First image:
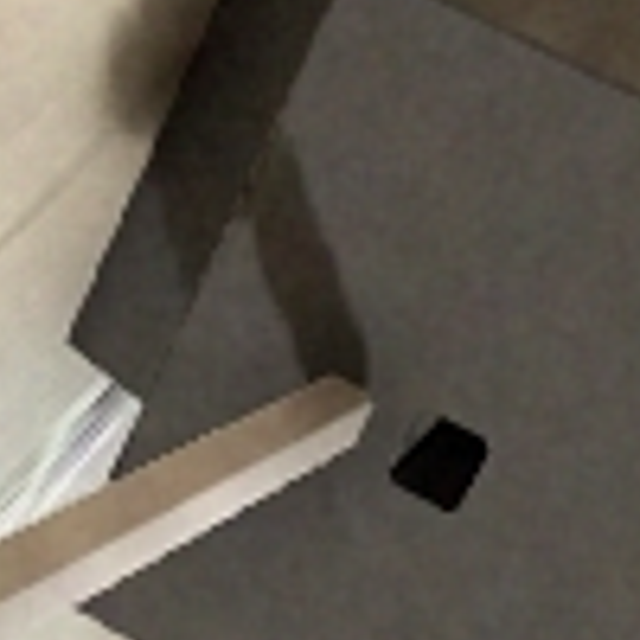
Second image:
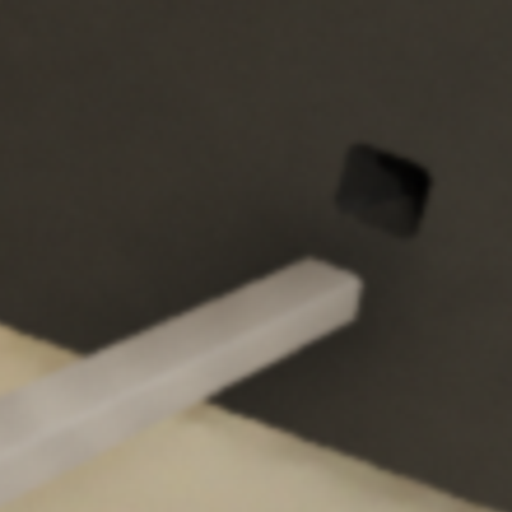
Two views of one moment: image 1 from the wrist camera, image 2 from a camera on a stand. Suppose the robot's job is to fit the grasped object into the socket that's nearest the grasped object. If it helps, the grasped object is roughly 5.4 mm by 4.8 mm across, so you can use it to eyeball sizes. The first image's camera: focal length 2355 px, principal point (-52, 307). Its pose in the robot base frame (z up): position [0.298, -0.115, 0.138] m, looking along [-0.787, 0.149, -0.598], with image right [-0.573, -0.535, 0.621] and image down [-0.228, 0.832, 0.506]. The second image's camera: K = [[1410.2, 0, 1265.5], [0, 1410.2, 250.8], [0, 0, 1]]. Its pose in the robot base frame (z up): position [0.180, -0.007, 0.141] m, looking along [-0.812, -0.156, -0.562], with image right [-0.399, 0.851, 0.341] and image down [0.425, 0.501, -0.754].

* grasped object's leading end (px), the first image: (339, 411)
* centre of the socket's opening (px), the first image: (437, 461)
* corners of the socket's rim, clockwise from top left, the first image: (420, 404), (494, 443), (454, 517), (383, 477)
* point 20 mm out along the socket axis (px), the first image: (380, 520)
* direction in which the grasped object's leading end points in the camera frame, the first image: [0.49, -0.15, 0.86]
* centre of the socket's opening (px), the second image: (382, 191)
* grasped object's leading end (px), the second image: (328, 290)
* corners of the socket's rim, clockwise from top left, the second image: (350, 138), (434, 170), (414, 243), (332, 211)
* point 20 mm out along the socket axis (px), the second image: (212, 240)
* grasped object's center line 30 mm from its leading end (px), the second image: (26, 437)
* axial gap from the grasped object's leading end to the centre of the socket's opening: 3.1 mm
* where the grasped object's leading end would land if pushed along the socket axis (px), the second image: (351, 281)
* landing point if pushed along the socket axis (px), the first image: (348, 403)
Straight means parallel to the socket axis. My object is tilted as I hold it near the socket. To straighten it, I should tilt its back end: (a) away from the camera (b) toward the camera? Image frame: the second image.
b
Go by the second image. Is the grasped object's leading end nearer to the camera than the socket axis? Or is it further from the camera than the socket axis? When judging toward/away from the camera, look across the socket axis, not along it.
further
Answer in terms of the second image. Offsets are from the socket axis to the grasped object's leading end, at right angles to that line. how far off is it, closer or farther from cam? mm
farther, 6.5 mm
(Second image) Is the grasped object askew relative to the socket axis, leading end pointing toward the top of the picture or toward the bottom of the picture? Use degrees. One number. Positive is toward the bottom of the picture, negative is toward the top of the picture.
-4
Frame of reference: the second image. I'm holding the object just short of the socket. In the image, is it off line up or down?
down
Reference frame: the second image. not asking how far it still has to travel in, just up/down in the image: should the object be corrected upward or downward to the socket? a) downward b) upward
b
